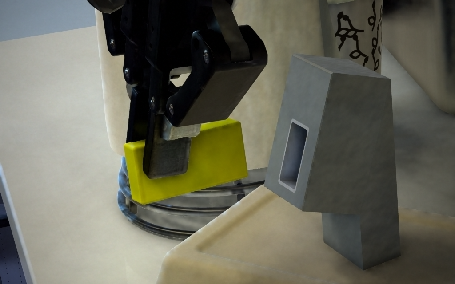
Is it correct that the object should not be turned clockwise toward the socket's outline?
No
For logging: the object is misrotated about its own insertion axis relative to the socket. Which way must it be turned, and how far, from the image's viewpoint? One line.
clockwise 8.0 degrees
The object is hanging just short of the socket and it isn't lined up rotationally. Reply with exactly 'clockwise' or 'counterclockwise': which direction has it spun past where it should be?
counterclockwise
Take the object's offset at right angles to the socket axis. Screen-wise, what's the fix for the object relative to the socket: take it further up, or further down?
Take it further down on the screen.
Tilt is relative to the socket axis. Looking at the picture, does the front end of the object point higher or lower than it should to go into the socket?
higher
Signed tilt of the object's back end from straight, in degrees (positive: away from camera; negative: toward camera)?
+4.5°
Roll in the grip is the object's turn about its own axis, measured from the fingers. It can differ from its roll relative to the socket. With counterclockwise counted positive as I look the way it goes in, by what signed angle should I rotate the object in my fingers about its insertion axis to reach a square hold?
-22.1°
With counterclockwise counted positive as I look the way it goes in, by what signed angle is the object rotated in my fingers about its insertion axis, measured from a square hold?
22.1°
